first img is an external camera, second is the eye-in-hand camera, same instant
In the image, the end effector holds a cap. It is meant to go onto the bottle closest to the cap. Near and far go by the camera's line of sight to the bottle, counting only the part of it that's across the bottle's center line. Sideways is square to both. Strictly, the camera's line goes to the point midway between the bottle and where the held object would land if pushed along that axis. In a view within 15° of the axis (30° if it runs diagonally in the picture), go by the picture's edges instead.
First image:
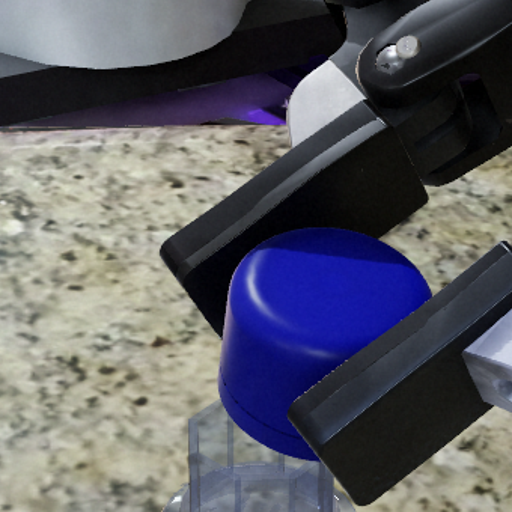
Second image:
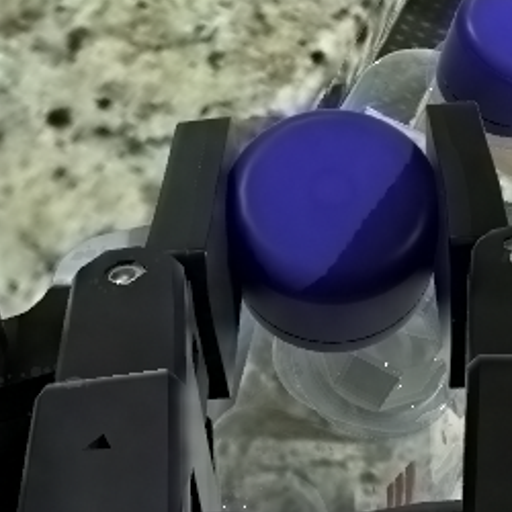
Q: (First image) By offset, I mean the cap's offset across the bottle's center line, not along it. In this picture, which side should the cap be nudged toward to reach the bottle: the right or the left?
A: It should be nudged toward the left.
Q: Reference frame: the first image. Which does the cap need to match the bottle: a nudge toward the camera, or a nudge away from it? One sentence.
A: It needs a nudge away from the camera.
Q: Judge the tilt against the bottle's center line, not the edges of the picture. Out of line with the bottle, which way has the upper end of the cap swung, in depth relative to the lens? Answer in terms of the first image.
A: Toward the lens
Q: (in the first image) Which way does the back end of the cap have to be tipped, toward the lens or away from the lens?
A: Away from the lens
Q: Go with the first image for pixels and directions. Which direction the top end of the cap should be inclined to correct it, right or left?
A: It should be inclined to the left.
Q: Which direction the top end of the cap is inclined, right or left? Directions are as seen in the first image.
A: It is inclined to the right.
